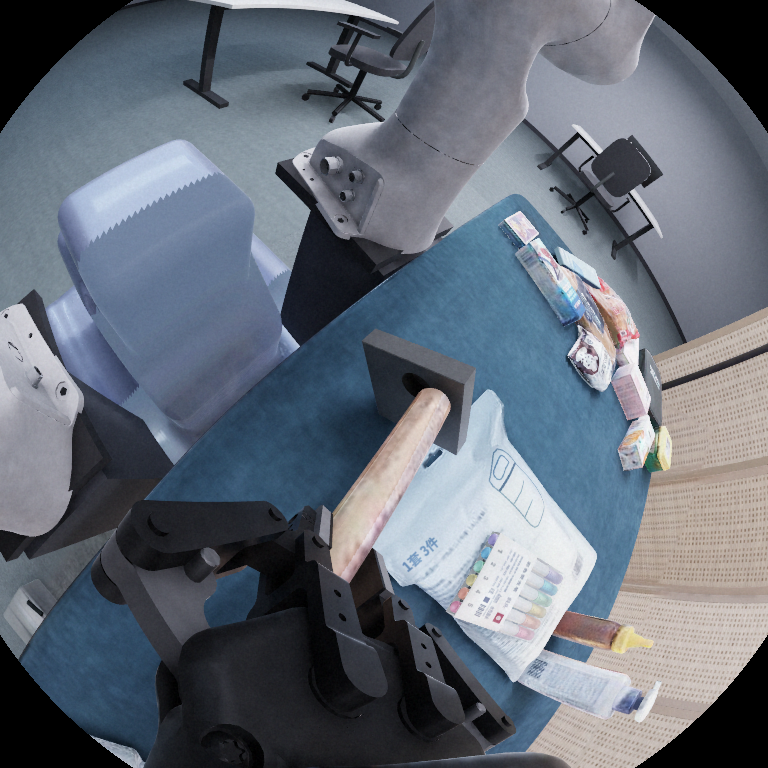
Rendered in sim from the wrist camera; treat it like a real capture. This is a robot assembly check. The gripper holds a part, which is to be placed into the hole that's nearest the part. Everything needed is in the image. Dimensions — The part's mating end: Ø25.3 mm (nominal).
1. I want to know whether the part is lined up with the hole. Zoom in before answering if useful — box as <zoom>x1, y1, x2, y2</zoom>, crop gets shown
<zoom>360, 310, 560, 510</zoom>
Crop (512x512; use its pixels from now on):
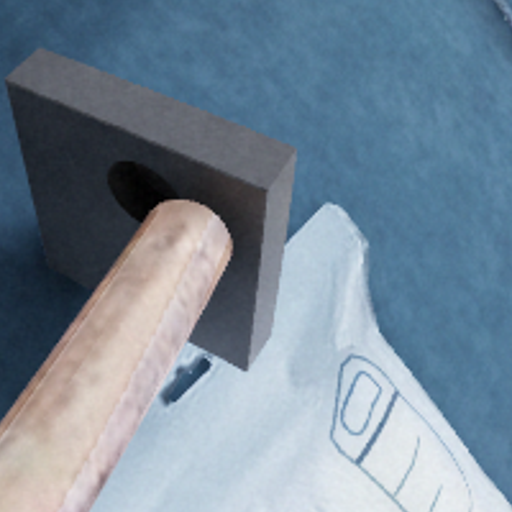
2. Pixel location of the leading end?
(190, 234)
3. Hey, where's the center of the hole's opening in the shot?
(145, 197)
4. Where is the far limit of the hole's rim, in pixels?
(131, 216)
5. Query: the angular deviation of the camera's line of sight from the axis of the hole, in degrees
58
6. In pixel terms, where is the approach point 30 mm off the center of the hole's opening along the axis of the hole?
(84, 268)
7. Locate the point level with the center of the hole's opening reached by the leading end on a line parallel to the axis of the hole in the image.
(202, 218)
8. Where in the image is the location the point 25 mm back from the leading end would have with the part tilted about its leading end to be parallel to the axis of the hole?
(140, 298)
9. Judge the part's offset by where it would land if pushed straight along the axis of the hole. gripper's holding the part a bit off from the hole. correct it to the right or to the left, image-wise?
to the left
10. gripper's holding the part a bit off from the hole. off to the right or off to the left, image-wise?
to the right
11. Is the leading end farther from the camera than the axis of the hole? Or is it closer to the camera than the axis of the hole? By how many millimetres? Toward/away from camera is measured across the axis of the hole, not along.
10.2 mm closer
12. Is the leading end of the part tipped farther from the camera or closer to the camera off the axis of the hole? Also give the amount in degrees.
16° farther
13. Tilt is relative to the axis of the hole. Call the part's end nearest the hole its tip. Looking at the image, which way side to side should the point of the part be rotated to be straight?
Right
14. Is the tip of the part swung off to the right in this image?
No.
